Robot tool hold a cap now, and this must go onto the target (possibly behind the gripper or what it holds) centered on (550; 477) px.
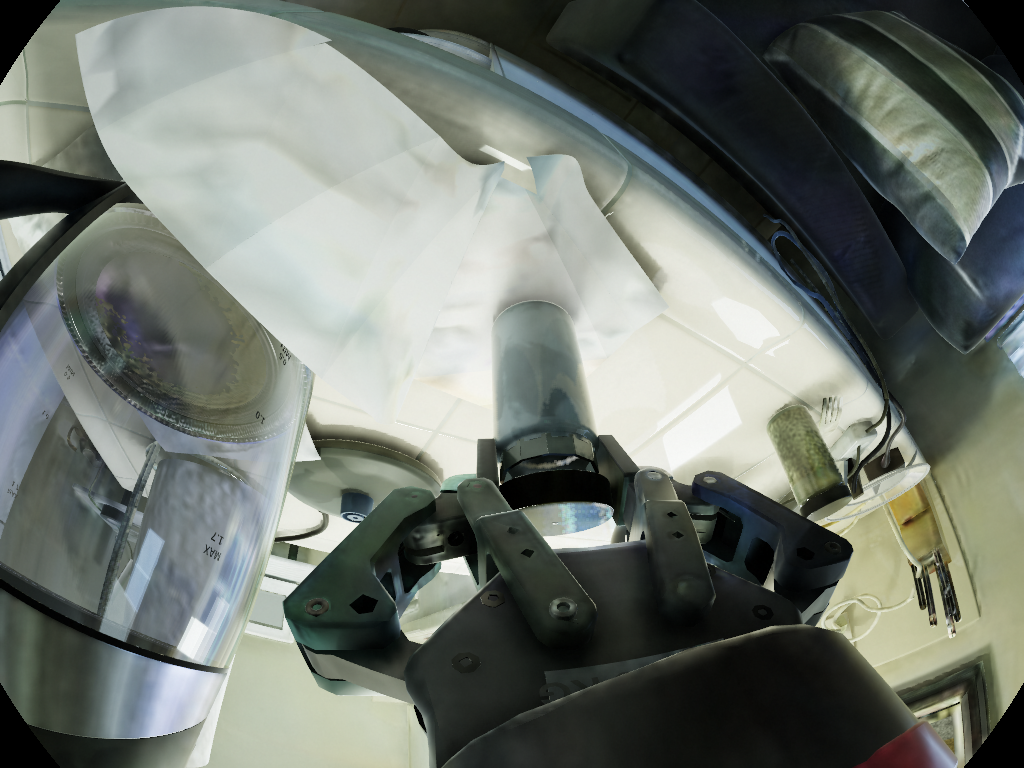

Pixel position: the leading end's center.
(551, 491)
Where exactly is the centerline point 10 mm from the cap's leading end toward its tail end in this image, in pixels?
(554, 517)
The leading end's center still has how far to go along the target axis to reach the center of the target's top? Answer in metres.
0.0060 m
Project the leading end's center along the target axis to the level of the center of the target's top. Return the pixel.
(550, 477)
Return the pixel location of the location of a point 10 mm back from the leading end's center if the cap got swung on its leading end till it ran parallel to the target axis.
(554, 516)
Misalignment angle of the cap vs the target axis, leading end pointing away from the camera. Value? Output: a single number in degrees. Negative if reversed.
-5
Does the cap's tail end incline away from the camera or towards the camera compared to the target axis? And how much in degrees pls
Away, 5°
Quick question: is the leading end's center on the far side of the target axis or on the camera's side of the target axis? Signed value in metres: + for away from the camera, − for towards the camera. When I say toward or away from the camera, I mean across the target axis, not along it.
0.0000
